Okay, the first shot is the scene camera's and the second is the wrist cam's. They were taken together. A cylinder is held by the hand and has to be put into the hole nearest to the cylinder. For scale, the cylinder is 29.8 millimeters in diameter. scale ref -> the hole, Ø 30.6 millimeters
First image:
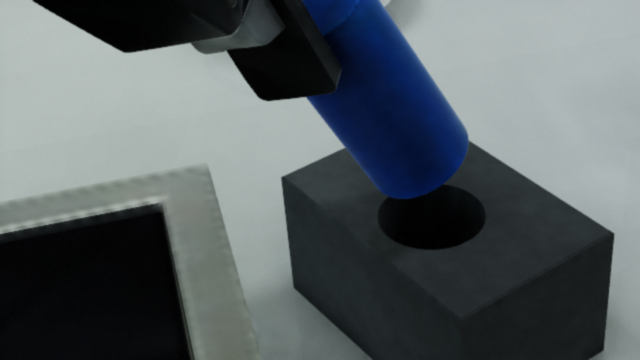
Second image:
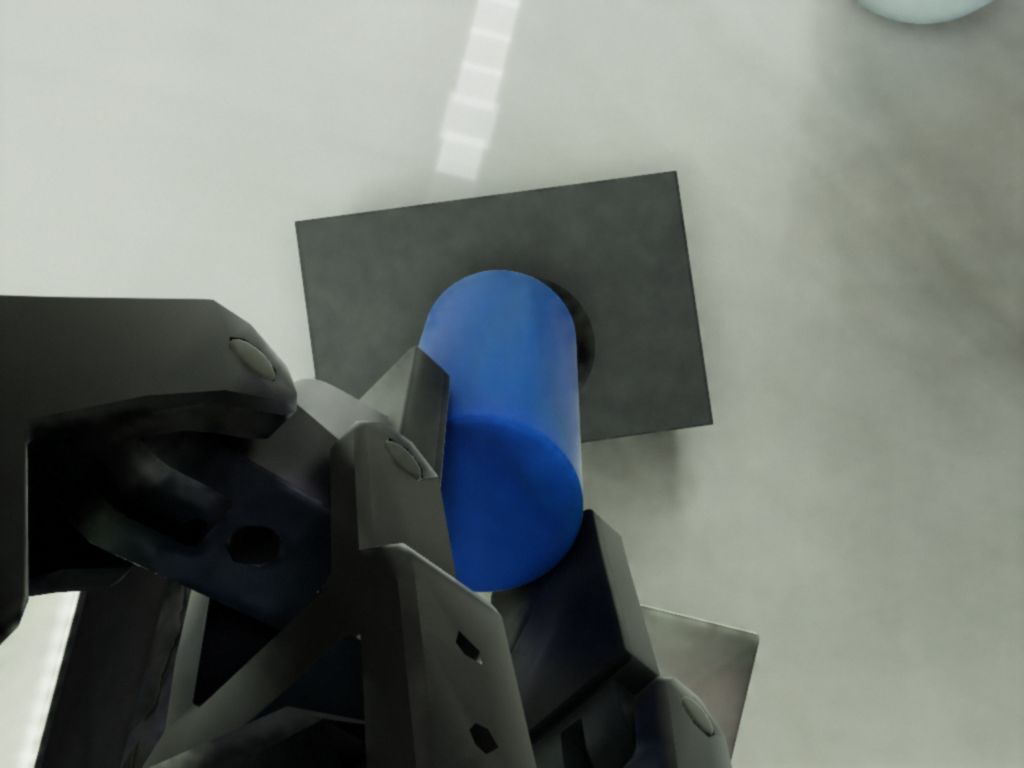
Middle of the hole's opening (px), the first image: [431, 215]
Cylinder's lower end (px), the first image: [420, 156]
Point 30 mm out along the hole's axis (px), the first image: [429, 126]
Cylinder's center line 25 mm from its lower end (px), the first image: [378, 99]
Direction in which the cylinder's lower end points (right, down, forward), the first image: [0.49, 0.60, 0.63]
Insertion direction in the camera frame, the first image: [0.07, 0.81, 0.58]
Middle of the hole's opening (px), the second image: [522, 347]
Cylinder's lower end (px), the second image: [499, 341]
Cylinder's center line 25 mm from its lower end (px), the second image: [493, 397]
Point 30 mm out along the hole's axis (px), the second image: [528, 335]
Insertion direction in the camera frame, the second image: [-0.02, 0.03, 1.00]
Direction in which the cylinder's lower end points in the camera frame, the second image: [0.03, -0.43, 0.90]
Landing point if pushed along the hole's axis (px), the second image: [498, 347]
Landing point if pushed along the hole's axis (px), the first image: [421, 206]
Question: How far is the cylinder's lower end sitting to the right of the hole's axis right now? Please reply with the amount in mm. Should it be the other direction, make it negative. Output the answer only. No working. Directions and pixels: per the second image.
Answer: -5.1
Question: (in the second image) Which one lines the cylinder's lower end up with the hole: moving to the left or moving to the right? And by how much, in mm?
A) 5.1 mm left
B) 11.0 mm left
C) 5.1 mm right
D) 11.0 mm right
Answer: C
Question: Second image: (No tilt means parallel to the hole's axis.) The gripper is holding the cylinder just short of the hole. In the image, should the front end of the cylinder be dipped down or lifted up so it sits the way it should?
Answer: down
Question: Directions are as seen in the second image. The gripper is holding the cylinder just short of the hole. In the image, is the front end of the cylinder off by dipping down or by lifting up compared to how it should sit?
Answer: up
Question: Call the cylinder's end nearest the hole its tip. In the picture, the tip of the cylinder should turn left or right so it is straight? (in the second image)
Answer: left
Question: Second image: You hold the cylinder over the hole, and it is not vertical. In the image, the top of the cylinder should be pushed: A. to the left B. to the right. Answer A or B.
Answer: B
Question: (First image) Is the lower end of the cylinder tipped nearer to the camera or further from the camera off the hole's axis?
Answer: Further
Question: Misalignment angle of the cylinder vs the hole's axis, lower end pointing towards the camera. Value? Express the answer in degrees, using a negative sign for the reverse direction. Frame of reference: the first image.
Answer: -12
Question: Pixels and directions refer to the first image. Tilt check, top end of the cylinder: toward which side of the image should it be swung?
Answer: Right
